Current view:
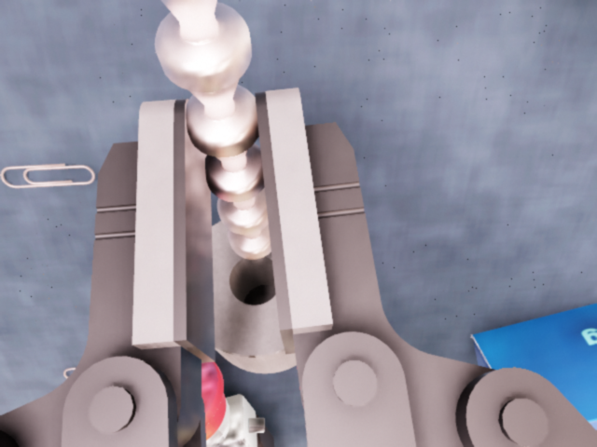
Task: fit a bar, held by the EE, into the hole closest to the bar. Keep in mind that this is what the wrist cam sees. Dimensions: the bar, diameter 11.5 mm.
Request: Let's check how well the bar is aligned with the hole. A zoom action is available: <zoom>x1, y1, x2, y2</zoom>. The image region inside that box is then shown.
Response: <zoom>140, 150, 380, 390</zoom>
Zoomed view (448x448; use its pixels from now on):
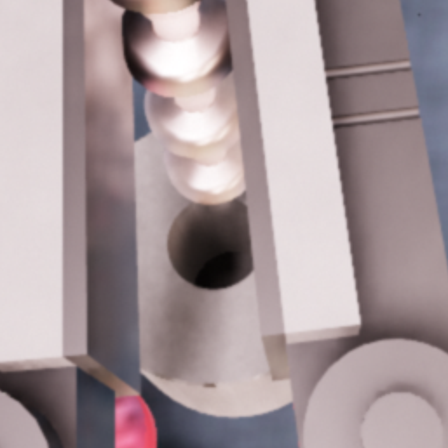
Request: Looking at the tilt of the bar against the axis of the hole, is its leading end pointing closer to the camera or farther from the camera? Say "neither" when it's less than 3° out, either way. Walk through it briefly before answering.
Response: Leading end at (212, 164)
30 mm back along its center line: (184, 55)
If it were straight, that would be at (181, 57)
The difference has a component of 0.9 px farther from the camera
At about 8.92 px/mm, that's 0.9 / 8.92 = 0.1 mm
Its tail end leans asin(0.1 / 30) = 0° that way
Final answer: neither
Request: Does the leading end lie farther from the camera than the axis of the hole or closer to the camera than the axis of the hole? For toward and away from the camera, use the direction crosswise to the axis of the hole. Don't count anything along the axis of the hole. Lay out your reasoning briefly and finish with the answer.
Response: Leading end at (212, 164), hole at (215, 241)
Gap along the axis ≈ 24.2 mm
Pushed straight in, it lands at (229, 220)
Its miss has a component of 15.5 px farther from the camera
Scale that way ≈ 6.35 px/mm
Offset = 15.5 / 6.35 = 2.4 mm
Final answer: Farther
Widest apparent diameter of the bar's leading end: 90 px
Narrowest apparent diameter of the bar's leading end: 82 px
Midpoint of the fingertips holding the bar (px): (171, 24)
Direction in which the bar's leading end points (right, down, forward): [0.02, 0.39, 0.92]
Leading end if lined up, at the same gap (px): (195, 188)
